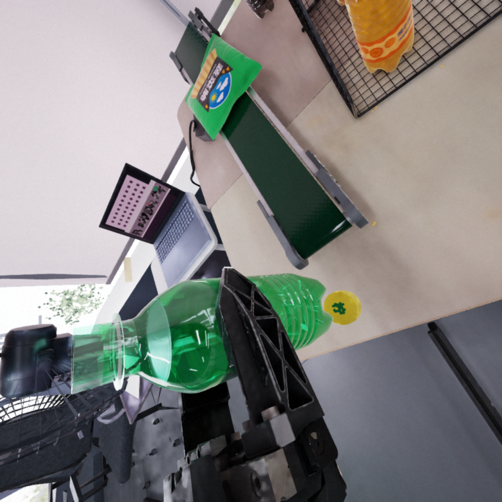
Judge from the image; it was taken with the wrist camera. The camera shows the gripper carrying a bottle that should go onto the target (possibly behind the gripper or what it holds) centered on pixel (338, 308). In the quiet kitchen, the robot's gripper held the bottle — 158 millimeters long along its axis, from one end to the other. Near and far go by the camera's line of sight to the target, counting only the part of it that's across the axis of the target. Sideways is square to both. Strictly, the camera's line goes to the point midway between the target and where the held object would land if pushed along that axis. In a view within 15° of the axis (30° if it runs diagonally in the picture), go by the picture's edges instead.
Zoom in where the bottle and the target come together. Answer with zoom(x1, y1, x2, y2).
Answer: zoom(270, 260, 390, 380)
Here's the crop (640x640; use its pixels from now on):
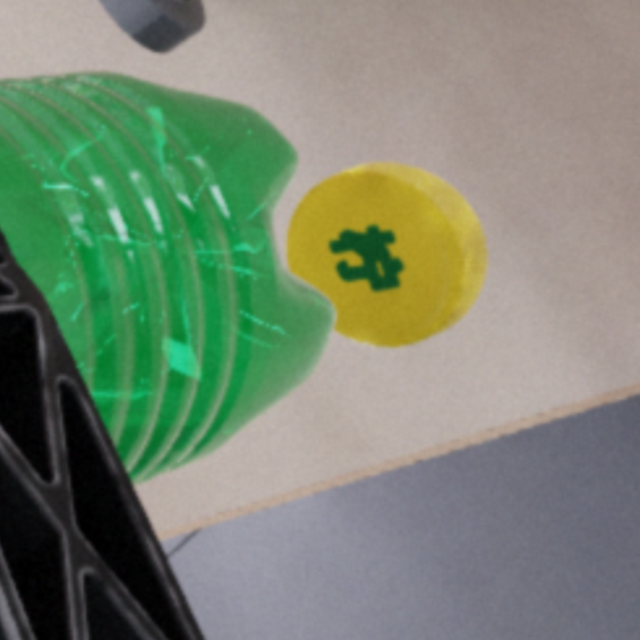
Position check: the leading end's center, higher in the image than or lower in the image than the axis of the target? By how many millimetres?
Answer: 11.0 mm higher
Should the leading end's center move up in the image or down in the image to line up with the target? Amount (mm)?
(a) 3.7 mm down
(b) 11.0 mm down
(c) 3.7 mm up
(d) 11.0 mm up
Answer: b
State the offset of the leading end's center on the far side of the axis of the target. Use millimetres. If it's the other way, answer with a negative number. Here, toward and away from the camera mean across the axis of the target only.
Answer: +17.6
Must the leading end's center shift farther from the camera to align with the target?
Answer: no
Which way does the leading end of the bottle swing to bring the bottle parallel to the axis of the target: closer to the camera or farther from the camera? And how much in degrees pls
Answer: 10.0 degrees farther
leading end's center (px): (193, 244)
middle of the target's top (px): (367, 258)
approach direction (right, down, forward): [0.64, 0.06, 0.77]
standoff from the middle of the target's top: 21.7 mm
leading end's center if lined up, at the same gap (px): (320, 278)
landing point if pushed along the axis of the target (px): (247, 228)
